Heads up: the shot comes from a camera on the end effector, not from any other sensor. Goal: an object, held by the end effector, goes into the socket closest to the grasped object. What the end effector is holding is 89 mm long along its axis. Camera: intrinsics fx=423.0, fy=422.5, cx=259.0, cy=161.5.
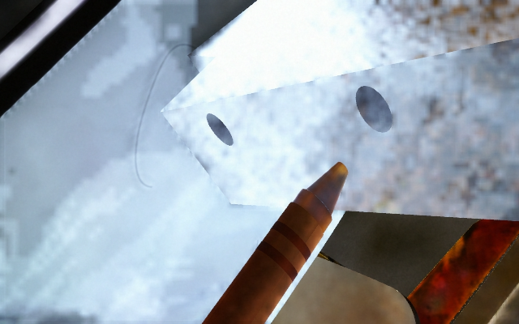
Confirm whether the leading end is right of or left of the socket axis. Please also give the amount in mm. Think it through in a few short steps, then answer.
Leading end at [343, 167], socket at [373, 110]
Gap along the axis ≈ 19.7 mm
Pushed straight in, it lands at [376, 111]
Its miss has a component of 2.6 px right
Scale that way ≈ 4.21 px/mm
Offset = 2.6 / 4.21 = 0.6 mm
So: 0.6 mm right
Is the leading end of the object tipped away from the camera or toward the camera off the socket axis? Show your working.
If it were straight, the object would be seen about 52° from end-on
It's seen about 63° from end-on
Its tail end leans 63 - 52 = 11° away from the camera, so its leading end points toward the camera
So: Toward
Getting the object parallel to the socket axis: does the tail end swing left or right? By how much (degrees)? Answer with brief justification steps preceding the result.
Leading end at [343, 167]
30 mm back along its center line: [263, 282]
If it were straight, that would be at [276, 282]
The difference has a component of 12.1 px left
At about 5.5 px/mm, that's 12.1 / 5.5 = 2.2 mm
Its tail end leans asin(2.2 / 30) = 4° that way, so its leading end points right
So: 4° right
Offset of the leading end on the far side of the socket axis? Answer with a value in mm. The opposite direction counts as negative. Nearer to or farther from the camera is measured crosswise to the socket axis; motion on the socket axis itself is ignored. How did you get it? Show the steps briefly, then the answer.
Leading end at [343, 167], socket at [373, 110]
Gap along the axis ≈ 19.7 mm
Pushed straight in, it lands at [376, 111]
Its miss has a component of 0.2 px away from the camera
Scale that way ≈ 3.08 px/mm
Offset = 0.2 / 3.08 = 0.1 mm
So: +0.1
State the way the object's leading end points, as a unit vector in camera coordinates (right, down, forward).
[0.58, -0.73, 0.36]
